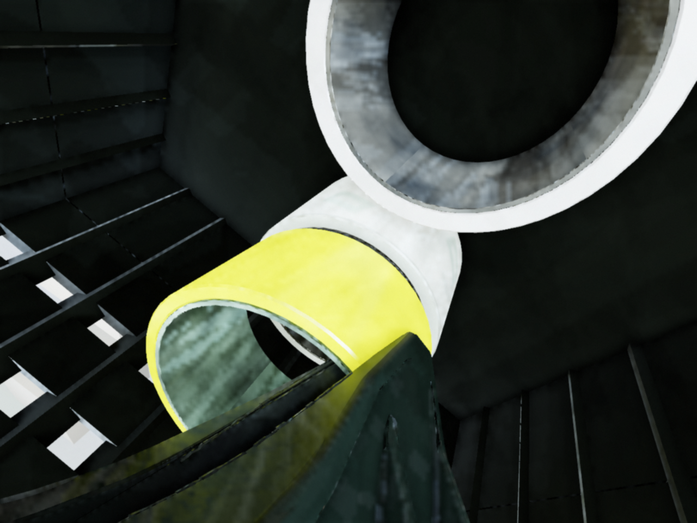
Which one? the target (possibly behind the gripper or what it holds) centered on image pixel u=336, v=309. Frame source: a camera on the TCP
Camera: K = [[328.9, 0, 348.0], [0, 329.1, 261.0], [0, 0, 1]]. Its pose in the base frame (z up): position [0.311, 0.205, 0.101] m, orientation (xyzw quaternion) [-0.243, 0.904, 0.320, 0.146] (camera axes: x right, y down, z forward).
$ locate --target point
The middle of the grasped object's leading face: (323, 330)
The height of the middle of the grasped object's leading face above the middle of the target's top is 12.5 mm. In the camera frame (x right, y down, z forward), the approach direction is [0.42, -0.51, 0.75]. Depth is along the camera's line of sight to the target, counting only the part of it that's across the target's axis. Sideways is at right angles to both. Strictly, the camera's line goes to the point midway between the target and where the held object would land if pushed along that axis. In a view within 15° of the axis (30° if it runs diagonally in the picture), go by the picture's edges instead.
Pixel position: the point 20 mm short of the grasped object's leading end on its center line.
(300, 361)
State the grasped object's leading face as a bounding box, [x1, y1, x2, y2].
[234, 228, 432, 412]
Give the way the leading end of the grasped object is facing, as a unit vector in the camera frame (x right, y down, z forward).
[0.36, -0.40, 0.85]
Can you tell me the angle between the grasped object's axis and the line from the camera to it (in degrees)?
44
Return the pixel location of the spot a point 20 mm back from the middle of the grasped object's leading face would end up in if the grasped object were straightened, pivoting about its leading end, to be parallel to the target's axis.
(297, 366)
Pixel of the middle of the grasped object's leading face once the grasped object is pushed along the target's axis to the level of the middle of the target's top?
(336, 311)
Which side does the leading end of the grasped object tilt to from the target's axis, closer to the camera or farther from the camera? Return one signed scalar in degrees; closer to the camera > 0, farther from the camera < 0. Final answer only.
-9
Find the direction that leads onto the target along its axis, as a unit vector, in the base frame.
[0.00, 0.00, -1.00]
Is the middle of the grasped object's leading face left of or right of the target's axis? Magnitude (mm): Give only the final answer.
1 mm right
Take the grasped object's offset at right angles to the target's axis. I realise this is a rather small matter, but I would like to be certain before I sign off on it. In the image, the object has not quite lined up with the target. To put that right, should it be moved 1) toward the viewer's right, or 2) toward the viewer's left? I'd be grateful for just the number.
2
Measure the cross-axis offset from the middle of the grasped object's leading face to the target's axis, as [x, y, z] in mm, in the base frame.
[0.6, -0.6, 0.0]
